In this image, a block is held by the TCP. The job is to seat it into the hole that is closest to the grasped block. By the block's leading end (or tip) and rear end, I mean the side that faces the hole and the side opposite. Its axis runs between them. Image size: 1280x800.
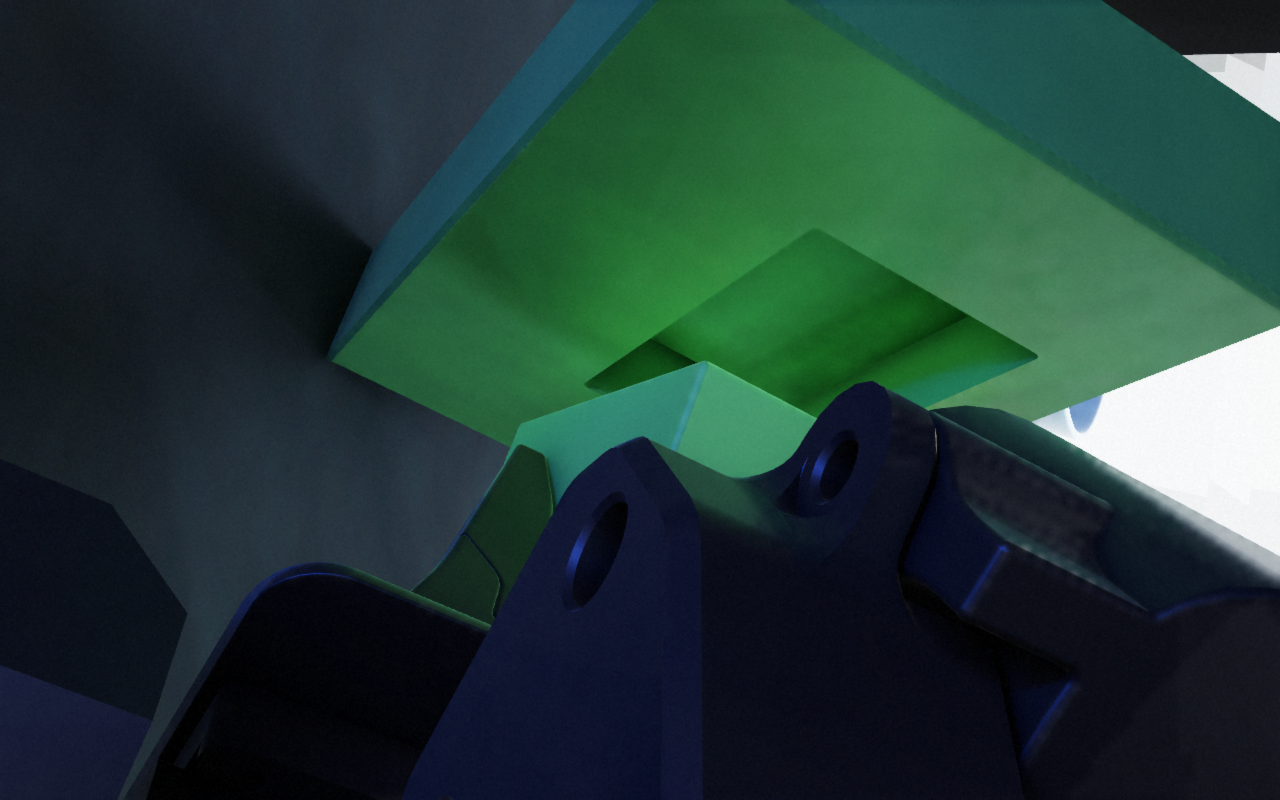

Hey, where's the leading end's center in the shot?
(691, 440)
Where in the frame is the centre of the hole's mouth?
(786, 372)
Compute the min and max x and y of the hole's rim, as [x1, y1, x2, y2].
[582, 226, 1041, 477]
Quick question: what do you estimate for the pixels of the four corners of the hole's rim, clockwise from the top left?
(582, 384), (814, 226), (1041, 356), (765, 477)
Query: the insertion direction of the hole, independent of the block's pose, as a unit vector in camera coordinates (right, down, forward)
[0.29, -0.86, 0.42]
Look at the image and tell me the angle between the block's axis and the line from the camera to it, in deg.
74 degrees
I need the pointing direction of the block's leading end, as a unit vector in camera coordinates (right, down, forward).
[0.34, -0.90, 0.29]
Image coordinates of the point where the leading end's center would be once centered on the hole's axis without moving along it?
(757, 472)
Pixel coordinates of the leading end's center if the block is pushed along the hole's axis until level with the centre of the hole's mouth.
(722, 339)
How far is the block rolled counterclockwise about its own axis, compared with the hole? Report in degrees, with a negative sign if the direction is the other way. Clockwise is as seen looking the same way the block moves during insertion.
-1
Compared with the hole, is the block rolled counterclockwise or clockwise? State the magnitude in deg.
clockwise, 1 degree
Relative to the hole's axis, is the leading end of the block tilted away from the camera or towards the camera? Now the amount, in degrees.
towards, 8 degrees
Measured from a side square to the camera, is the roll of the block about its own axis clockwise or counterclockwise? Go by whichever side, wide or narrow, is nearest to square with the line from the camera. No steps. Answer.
clockwise
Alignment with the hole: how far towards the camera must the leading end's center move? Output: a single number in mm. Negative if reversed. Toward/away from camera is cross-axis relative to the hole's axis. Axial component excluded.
-4.0
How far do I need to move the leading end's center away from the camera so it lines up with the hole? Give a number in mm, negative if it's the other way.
4.0
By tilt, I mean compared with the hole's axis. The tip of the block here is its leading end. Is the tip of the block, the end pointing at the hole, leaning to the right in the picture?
Yes
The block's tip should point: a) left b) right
a
